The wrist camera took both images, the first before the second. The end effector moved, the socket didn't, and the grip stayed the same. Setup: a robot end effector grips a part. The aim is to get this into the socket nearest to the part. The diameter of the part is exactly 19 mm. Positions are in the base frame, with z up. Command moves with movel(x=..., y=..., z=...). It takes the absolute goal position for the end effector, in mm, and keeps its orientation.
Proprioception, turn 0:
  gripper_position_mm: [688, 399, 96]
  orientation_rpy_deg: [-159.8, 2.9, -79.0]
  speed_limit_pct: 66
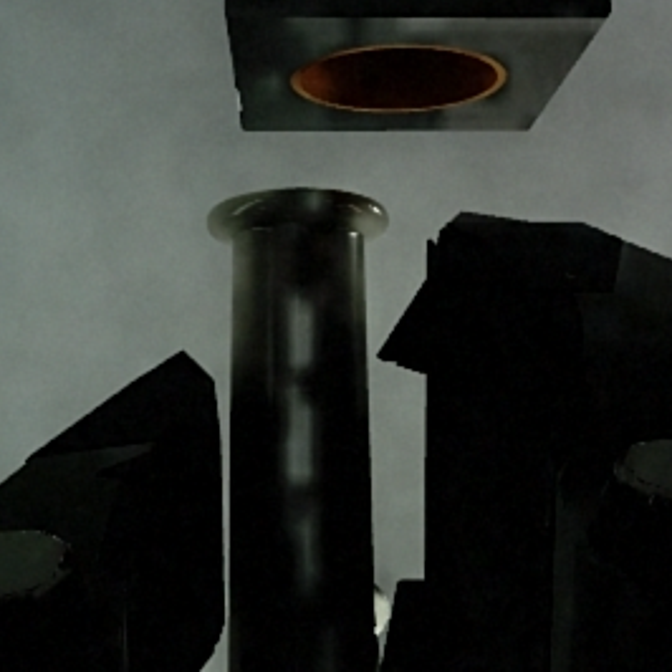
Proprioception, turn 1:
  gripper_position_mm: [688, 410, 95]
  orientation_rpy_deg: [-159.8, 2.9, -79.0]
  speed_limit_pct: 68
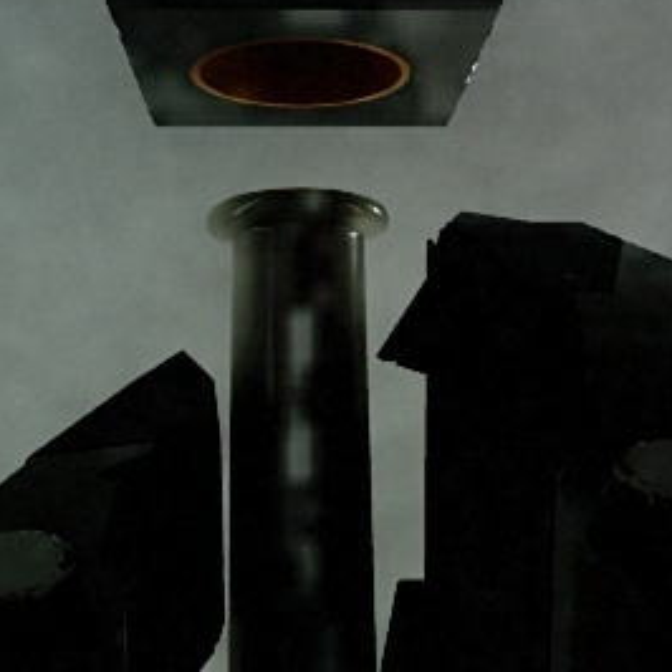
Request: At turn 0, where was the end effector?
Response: [688, 399, 96]
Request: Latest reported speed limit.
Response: 68%
